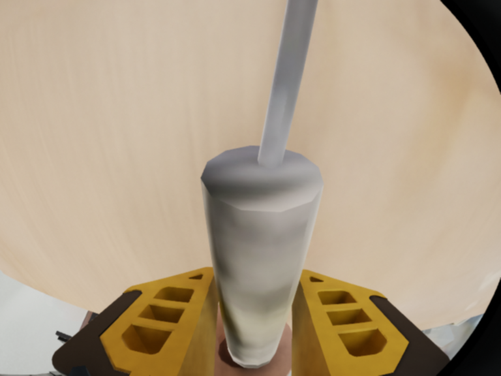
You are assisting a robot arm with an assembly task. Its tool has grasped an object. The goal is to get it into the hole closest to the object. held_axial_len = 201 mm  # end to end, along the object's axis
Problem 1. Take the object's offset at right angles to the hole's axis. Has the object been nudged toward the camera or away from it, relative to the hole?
Toward it

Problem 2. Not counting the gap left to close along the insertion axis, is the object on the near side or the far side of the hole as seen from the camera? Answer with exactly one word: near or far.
near

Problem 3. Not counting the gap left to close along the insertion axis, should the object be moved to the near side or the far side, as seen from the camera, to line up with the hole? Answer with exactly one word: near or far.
far

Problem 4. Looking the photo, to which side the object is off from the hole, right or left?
Right

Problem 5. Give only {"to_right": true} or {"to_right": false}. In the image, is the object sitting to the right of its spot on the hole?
{"to_right": true}
